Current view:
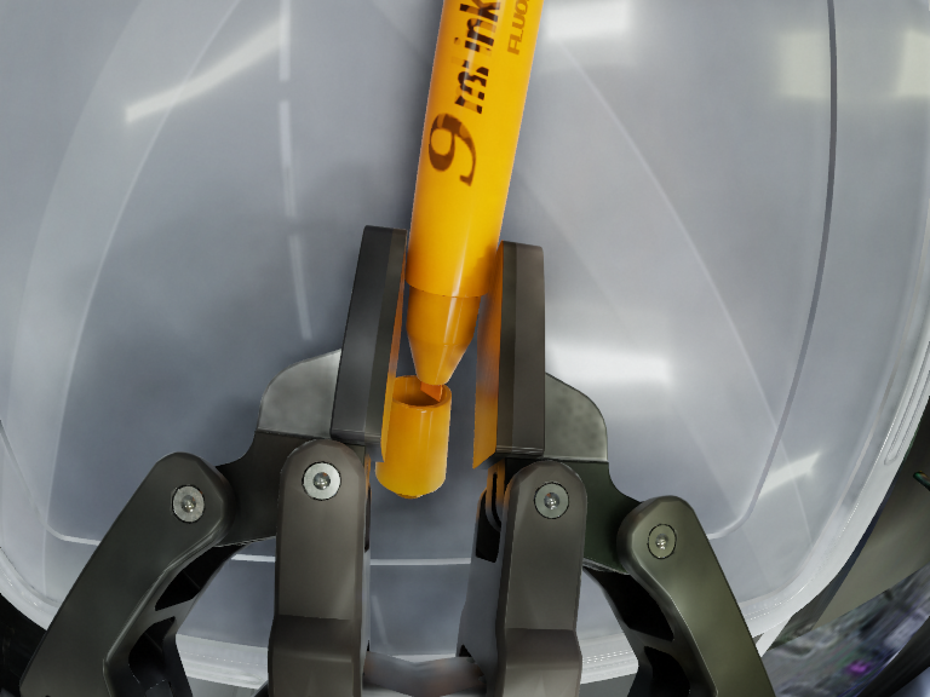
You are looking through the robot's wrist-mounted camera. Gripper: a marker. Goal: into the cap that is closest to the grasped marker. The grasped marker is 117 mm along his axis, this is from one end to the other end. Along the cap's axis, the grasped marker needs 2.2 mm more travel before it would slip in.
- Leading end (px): (432, 398)
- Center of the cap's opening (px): (417, 390)
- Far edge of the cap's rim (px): (419, 377)
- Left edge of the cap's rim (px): (388, 387)
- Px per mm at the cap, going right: 4.3
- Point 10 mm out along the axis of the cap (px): (421, 352)
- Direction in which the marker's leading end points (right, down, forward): [-0.16, 0.90, 0.40]
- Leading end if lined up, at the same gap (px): (418, 382)
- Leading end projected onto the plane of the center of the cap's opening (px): (431, 406)
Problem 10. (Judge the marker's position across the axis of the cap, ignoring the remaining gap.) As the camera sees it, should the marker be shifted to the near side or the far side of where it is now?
the far side
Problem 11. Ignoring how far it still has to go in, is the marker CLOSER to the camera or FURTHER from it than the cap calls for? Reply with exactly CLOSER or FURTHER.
CLOSER
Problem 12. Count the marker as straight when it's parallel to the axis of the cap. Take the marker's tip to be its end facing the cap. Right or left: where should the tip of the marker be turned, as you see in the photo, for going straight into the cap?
right
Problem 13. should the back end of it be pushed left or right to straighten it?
left
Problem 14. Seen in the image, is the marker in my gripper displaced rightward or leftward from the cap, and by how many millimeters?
Rightward, 3 mm
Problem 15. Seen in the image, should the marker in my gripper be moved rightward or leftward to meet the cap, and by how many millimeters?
Leftward, 3 mm
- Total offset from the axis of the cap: 7 mm
